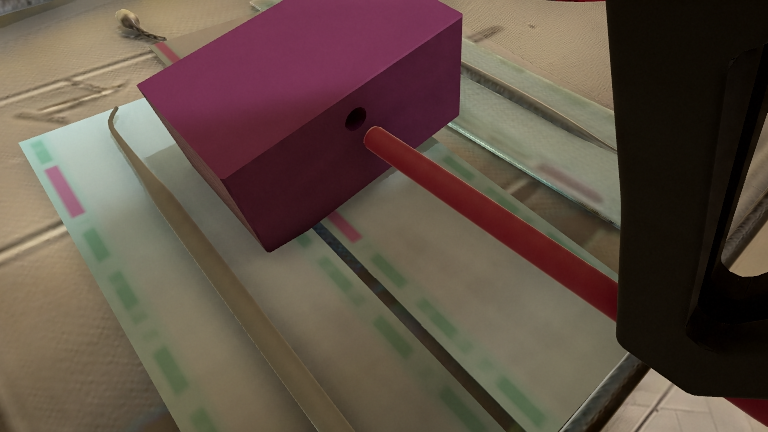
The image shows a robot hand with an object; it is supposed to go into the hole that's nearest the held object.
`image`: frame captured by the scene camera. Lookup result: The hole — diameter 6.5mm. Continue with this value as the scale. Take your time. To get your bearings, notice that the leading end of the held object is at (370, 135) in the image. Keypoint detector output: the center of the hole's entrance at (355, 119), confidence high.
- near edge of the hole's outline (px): (349, 113)
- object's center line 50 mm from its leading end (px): (570, 269)
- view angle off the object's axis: 62°
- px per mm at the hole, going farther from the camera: 2.6
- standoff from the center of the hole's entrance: 8.3 mm
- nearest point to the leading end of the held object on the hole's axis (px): (378, 137)
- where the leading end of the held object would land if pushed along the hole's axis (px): (347, 117)
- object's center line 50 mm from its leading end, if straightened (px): (555, 283)
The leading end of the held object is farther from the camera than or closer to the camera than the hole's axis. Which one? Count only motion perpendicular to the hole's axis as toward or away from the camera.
closer
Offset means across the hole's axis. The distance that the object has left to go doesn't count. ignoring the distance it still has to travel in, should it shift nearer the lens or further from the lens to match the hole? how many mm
further from the lens, 3.0 mm
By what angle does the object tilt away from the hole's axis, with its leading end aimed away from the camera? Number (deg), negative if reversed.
-7
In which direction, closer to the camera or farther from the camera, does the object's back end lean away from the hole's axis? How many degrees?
farther, 7°
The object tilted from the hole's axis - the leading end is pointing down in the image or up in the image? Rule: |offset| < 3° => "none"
down
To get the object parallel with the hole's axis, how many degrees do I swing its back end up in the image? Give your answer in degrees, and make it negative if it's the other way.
-4
